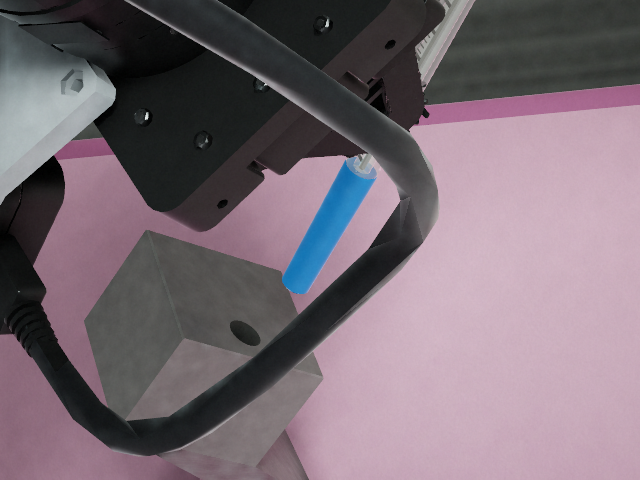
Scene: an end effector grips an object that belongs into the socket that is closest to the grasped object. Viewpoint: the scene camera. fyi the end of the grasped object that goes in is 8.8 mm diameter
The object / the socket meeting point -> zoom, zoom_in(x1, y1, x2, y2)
zoom_in(160, 160, 460, 460)
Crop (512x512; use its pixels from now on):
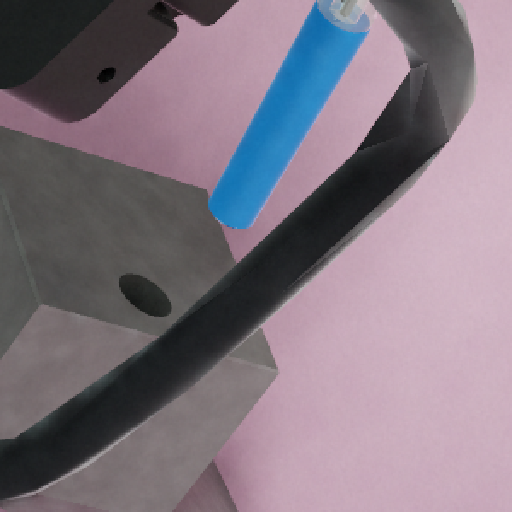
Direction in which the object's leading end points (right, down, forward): [-0.42, 0.73, 0.54]
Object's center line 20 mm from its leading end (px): [283, 119]
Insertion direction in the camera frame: [-0.53, 0.72, 0.44]
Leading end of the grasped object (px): [229, 214]
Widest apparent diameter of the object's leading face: 51 px
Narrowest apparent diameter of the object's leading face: 29 px
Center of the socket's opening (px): [145, 295]

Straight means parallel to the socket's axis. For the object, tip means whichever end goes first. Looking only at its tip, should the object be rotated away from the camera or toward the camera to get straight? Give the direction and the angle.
Toward the camera, 7°
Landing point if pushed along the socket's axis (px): [150, 320]

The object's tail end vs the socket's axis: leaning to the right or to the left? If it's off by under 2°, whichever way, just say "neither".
Left

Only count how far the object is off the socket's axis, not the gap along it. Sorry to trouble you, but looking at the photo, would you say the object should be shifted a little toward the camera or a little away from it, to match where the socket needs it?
away

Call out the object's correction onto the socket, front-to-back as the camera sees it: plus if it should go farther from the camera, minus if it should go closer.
+5.3 mm
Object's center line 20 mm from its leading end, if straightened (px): [299, 120]
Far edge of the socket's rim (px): [154, 283]
